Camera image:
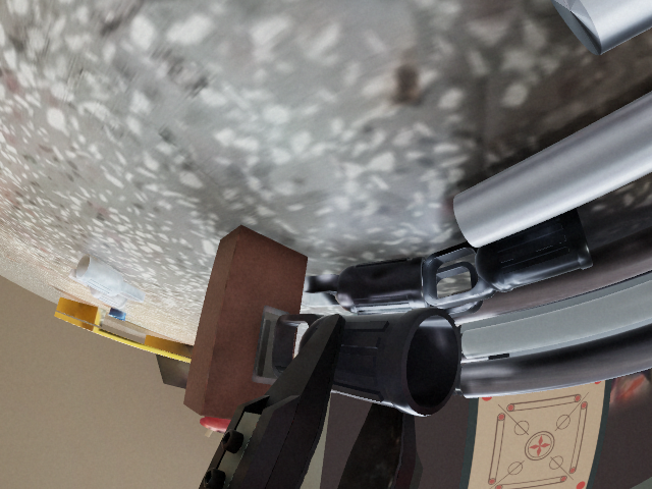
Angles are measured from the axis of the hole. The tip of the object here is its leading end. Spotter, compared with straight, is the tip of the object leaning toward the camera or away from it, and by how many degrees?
Away from the camera, 7.1°
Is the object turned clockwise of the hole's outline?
No.
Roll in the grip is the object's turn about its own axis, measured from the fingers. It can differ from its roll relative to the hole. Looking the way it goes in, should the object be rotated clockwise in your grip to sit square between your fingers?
Yes
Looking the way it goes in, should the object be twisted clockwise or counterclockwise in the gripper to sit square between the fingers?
It should be twisted clockwise in the gripper.
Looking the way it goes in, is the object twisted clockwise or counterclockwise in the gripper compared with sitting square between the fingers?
It's twisted counterclockwise in the gripper.
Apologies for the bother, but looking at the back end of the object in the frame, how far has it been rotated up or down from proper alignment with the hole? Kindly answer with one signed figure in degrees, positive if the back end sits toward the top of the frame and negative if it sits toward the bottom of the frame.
-5.6°
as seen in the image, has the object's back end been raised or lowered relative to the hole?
it's been lowered.
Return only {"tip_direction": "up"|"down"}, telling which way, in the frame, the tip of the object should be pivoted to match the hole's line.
{"tip_direction": "down"}
